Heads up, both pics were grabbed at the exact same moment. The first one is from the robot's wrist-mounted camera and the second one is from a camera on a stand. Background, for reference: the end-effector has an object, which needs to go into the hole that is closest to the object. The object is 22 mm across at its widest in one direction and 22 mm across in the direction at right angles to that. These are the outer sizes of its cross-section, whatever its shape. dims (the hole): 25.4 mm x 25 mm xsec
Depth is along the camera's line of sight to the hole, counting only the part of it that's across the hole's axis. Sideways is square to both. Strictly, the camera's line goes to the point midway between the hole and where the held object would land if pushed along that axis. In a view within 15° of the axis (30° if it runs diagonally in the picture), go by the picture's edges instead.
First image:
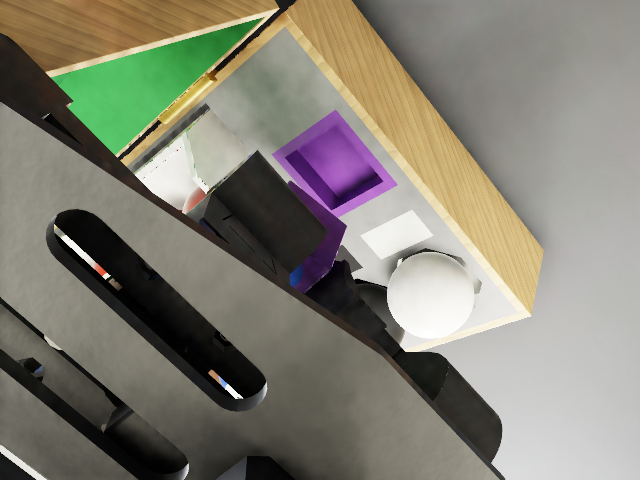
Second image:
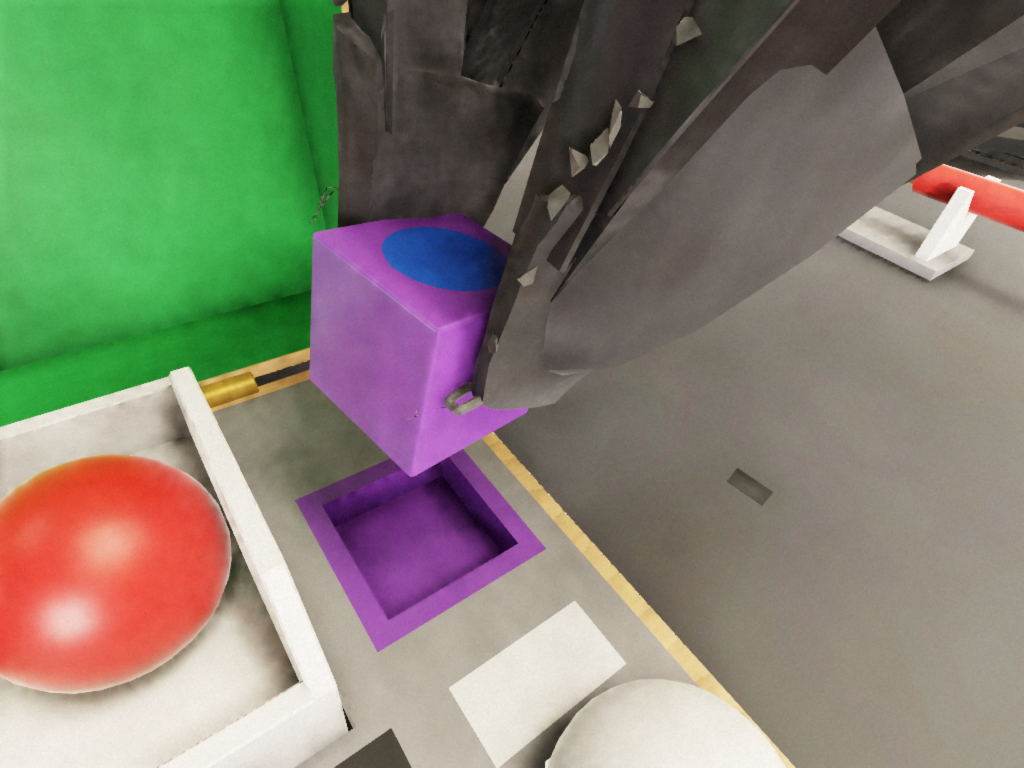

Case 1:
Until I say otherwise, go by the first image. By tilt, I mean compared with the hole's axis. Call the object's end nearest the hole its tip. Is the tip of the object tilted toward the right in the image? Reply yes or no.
no
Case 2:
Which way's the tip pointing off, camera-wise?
Away from the camera.
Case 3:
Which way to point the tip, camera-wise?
Toward the camera.
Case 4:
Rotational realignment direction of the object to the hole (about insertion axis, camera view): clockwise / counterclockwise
clockwise
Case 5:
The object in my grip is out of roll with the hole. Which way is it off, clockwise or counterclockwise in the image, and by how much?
Counterclockwise, by 11°.
